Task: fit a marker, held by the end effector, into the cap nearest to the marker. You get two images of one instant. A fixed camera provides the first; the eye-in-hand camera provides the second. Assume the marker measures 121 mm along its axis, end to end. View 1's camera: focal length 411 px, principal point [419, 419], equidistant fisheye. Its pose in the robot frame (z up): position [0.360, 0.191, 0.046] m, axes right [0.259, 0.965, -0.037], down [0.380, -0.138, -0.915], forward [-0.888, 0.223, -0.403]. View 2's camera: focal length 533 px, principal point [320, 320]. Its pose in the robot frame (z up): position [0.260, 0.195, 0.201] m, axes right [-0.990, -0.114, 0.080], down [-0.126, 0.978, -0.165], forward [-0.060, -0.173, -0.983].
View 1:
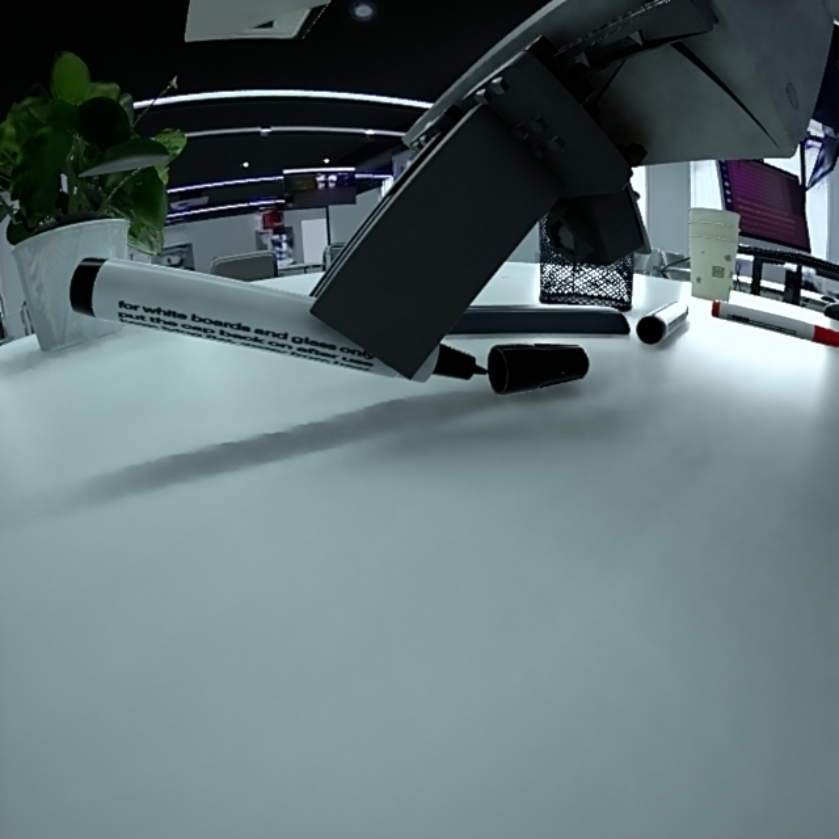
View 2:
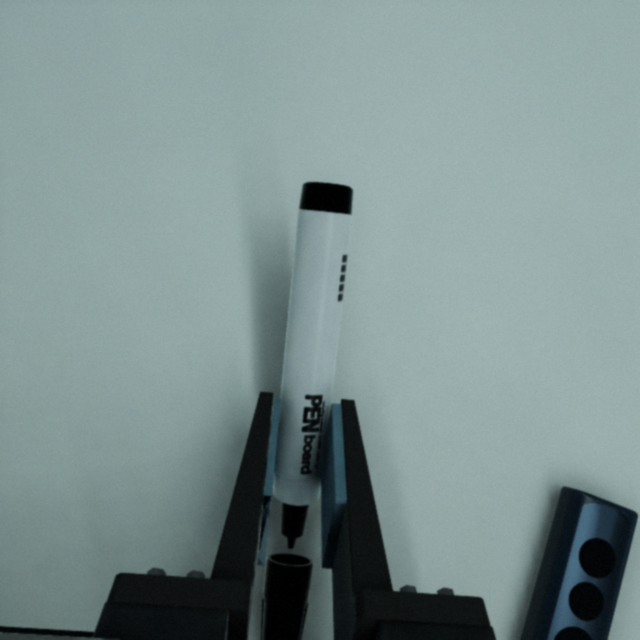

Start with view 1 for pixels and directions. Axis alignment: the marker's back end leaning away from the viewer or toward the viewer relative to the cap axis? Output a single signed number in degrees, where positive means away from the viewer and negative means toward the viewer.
-9
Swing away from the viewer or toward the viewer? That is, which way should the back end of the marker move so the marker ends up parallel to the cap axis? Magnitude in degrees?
Away, 9°
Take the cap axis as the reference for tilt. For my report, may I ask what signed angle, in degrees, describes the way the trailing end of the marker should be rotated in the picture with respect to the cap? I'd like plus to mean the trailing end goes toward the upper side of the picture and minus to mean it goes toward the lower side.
-18°
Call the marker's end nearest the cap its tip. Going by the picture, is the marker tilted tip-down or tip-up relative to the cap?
tip-down
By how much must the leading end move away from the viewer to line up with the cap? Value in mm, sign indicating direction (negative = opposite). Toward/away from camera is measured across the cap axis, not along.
0.3
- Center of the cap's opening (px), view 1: [497, 370]
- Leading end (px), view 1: [486, 372]
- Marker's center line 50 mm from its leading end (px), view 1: [325, 331]
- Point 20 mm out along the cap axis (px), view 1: [435, 377]
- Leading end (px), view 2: [290, 547]
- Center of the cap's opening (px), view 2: [290, 559]
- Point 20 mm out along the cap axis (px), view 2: [297, 498]
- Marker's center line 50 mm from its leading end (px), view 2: [305, 408]
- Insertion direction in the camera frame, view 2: [-0.11, 0.98, -0.17]
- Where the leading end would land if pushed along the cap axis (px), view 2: [289, 559]
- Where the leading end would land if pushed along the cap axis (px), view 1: [497, 370]
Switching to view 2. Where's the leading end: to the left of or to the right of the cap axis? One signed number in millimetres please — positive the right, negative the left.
-0.3
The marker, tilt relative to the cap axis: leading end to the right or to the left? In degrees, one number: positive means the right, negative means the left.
1
